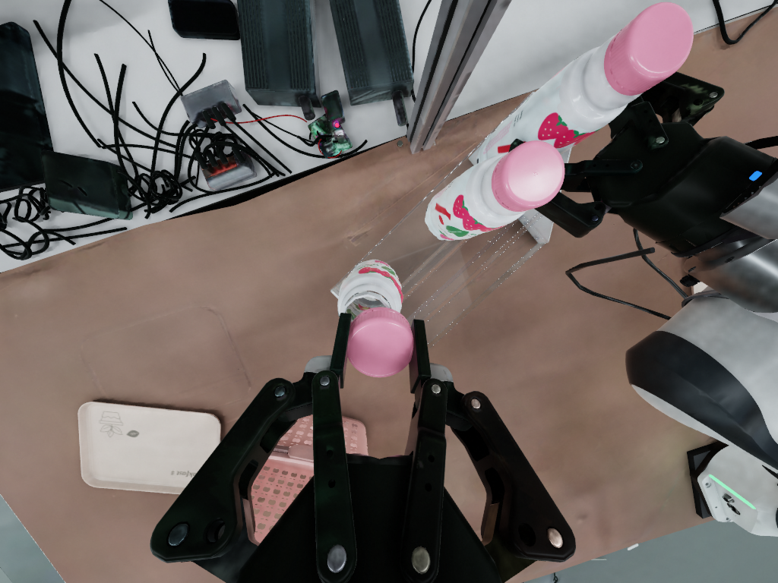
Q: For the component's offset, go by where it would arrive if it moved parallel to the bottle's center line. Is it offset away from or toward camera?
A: Away

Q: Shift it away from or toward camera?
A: Toward

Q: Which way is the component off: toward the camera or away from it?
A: Away from the camera, 7 mm.

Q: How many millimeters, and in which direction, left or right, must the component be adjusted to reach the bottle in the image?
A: 9 mm, left

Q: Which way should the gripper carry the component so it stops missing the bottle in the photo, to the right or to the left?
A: It should carry it to the left.

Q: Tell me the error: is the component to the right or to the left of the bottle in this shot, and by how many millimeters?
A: To the right, 9 millimeters

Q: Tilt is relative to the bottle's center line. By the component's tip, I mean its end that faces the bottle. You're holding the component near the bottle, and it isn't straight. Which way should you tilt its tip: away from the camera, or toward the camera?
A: away

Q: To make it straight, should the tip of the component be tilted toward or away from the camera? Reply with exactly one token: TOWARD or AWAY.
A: AWAY

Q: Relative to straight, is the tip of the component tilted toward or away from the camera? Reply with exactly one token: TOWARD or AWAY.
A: TOWARD
